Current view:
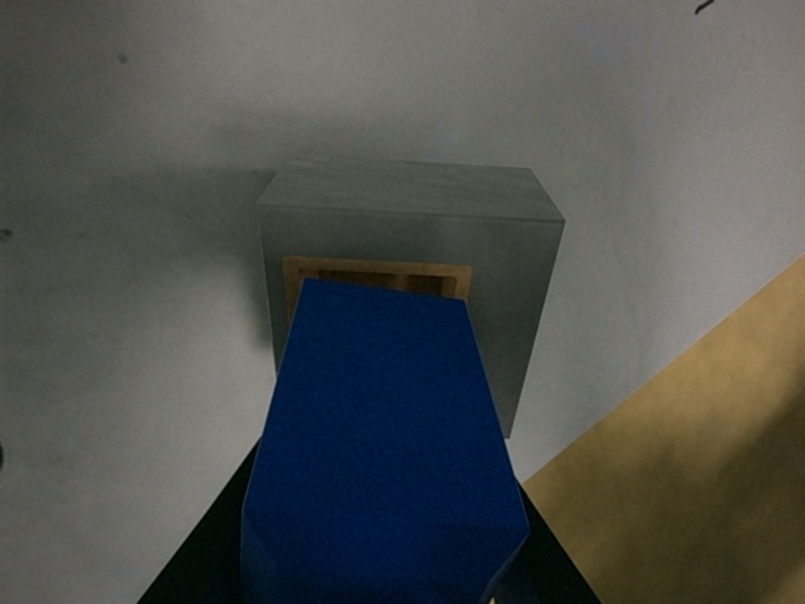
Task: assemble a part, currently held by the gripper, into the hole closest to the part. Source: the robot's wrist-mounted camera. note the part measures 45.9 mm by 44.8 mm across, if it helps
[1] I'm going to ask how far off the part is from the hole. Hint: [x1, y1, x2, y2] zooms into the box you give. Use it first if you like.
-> [70, 114, 560, 604]
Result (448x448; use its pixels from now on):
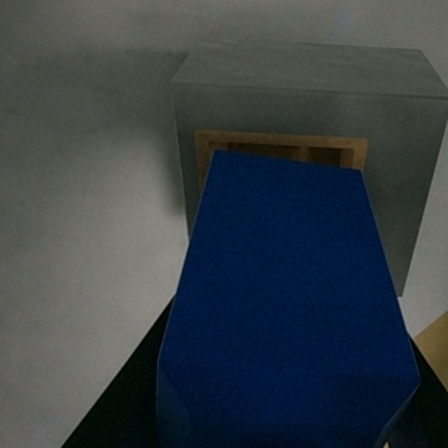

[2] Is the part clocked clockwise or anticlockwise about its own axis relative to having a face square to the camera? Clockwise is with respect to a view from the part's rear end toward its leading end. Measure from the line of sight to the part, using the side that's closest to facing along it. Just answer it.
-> Clockwise

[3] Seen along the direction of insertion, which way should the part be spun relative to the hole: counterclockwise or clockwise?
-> It should be spun counterclockwise.

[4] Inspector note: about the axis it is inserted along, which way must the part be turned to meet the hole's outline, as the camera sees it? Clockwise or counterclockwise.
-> counterclockwise

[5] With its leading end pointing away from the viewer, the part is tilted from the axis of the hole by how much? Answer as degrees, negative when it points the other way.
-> 0.8

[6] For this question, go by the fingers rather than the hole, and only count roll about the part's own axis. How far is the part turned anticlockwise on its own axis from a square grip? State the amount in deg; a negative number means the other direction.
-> -8.5

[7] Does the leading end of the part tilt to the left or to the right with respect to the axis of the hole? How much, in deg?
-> Left, 3.0 deg

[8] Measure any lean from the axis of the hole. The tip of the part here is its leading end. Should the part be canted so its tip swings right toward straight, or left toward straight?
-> Right

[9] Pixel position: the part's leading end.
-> [277, 216]

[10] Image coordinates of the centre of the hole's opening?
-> [279, 202]

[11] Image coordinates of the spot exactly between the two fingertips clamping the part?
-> [279, 308]

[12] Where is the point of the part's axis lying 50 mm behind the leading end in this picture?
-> [276, 349]

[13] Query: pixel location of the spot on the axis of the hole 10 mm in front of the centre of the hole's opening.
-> [277, 220]

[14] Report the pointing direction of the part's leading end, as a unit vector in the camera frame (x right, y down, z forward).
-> [-0.04, -0.54, 0.84]

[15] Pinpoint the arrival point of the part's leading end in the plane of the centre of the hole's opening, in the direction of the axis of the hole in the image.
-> [279, 202]
